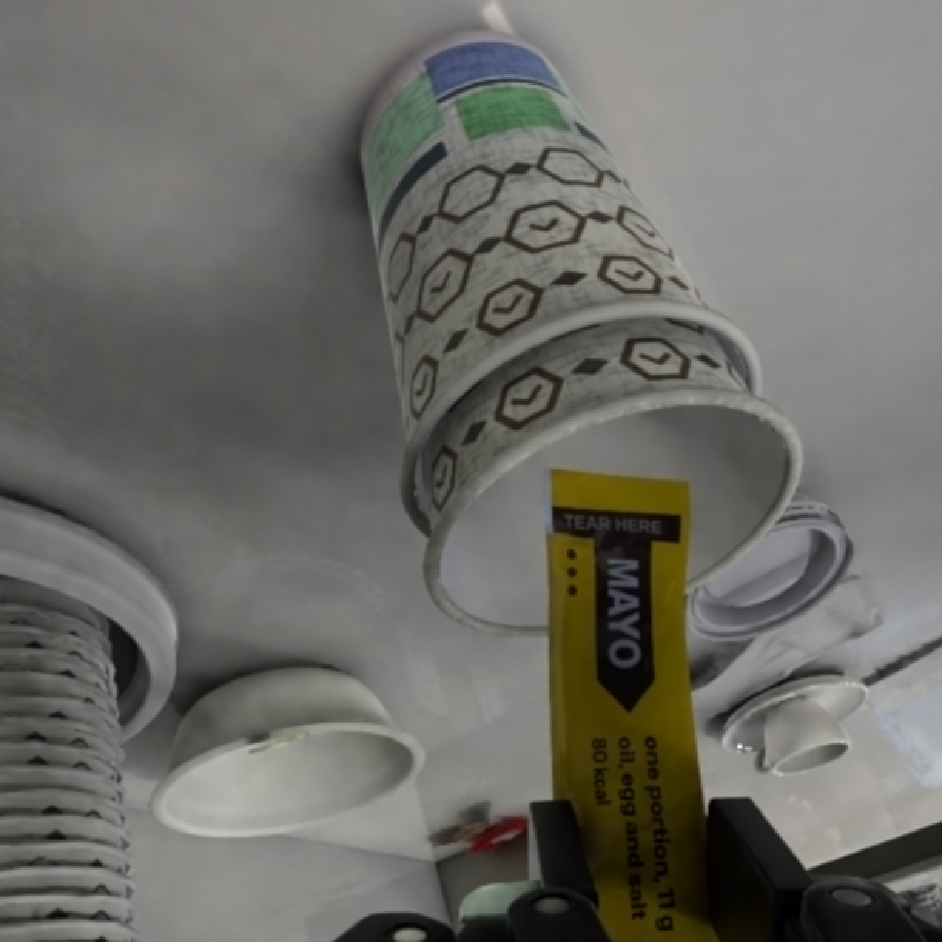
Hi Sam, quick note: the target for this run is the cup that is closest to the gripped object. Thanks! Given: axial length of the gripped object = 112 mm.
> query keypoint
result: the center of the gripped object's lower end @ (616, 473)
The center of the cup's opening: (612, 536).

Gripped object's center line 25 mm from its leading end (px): (622, 586)
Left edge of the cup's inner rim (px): (448, 604)
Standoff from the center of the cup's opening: 6 mm
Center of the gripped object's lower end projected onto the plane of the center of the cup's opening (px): (607, 450)
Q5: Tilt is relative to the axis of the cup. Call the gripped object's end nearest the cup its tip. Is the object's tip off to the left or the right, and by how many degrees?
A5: The right, 15°
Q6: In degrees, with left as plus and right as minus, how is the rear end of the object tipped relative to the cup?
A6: +15°
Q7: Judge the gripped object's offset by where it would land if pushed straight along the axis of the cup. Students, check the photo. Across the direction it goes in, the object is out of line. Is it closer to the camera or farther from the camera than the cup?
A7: Closer
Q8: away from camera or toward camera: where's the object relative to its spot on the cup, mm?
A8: toward camera, 33 mm
